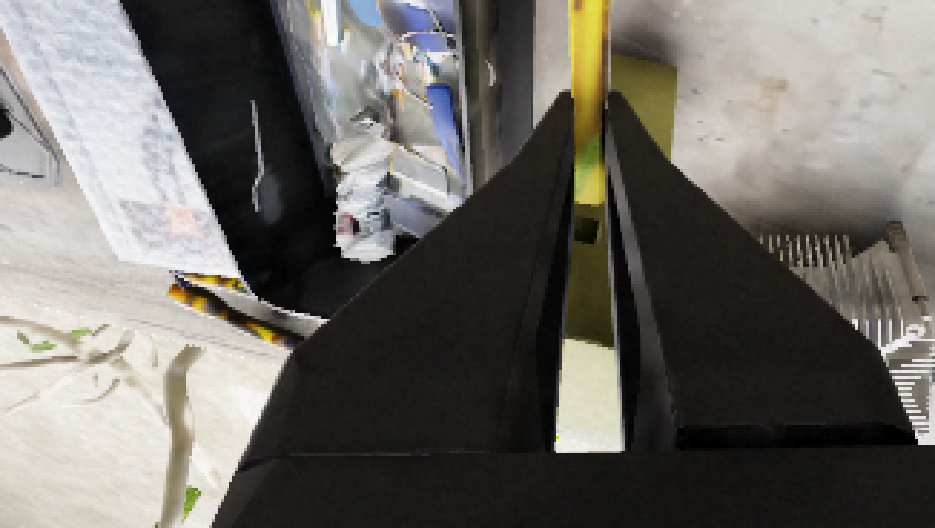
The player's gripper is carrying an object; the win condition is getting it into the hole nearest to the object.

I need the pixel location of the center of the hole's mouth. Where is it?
(584, 229)

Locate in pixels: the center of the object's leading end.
(589, 196)

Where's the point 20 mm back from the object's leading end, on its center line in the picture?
(590, 129)

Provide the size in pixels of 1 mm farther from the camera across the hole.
3.4

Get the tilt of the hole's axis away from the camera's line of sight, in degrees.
39.8

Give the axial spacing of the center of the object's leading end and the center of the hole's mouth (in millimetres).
11.8

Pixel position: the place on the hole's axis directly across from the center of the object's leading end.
(590, 195)

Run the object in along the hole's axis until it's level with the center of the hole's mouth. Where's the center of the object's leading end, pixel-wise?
(583, 230)
